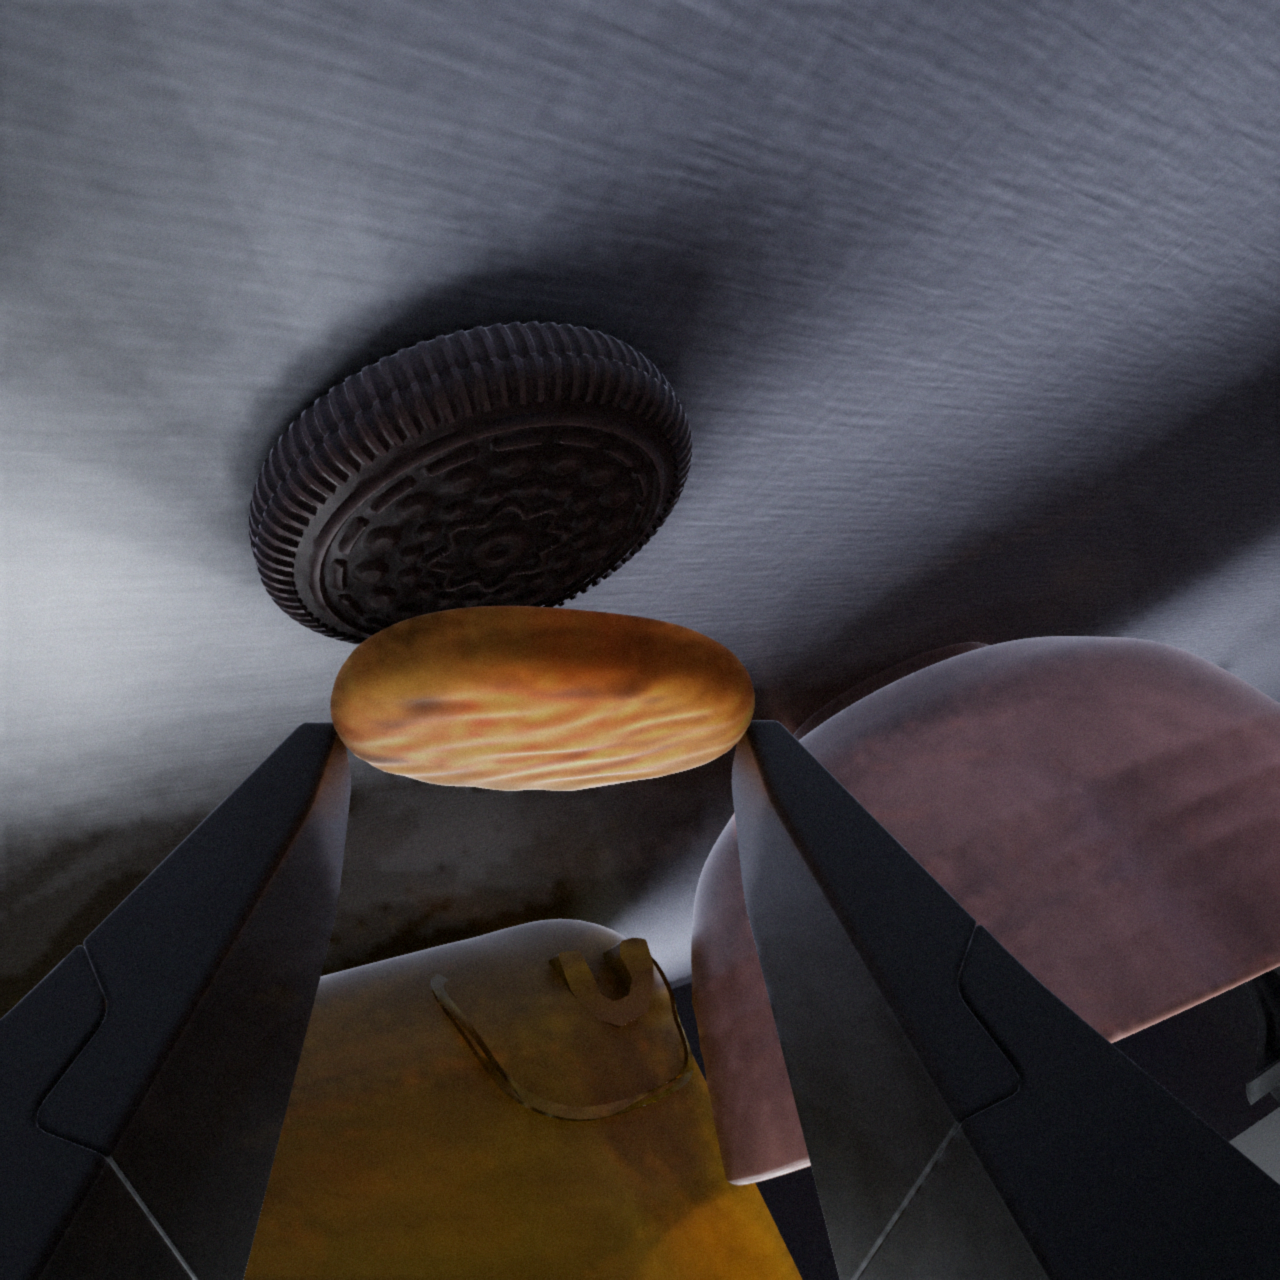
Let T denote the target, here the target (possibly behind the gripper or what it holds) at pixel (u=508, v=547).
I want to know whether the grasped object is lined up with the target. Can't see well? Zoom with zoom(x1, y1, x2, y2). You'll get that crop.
zoom(270, 270, 970, 970)
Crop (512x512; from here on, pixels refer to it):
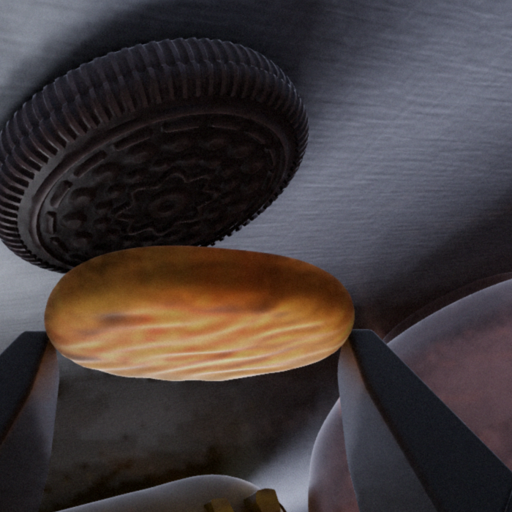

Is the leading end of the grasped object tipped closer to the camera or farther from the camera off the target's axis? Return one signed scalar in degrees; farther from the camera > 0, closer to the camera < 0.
-1

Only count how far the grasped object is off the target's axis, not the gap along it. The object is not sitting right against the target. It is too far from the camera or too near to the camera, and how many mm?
Too far from the camera, by 12.4 mm.

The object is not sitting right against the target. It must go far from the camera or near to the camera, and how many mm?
Near to the camera, by 12.4 mm.

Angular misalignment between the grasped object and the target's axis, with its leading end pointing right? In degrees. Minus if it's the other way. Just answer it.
20

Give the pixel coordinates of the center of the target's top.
(174,203)

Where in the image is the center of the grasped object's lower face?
(199,300)

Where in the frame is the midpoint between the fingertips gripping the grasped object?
(212,344)

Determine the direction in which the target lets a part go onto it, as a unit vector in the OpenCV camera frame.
[-0.38, -0.84, 0.39]

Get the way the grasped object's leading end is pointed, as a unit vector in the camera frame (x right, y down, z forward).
[-0.04, -0.93, 0.38]

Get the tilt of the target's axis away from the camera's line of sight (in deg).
60

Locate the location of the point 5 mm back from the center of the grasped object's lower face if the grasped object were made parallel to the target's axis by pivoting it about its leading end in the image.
(211,330)

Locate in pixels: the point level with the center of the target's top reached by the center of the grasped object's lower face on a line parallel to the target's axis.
(177,247)
